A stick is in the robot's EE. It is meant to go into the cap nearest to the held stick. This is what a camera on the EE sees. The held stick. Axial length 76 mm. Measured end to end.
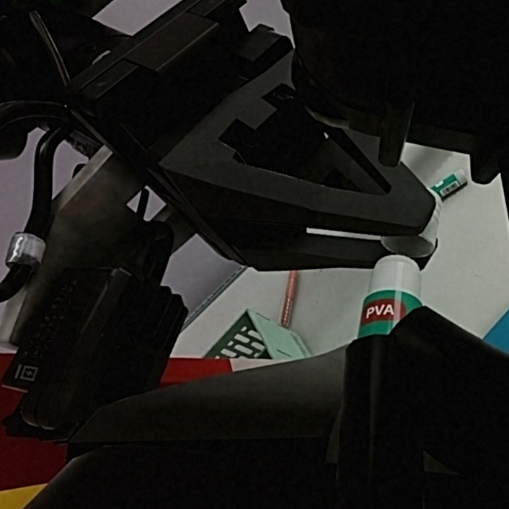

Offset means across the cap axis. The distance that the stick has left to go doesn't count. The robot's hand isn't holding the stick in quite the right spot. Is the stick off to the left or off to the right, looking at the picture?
It's off to the left.
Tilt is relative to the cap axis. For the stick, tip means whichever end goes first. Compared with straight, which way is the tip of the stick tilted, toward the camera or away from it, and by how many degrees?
Away from the camera, 15°
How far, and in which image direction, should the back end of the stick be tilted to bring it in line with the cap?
5° to the left
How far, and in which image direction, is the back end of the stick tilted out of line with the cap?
5° to the right
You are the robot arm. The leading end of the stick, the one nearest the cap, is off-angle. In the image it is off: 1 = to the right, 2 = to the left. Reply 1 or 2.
2
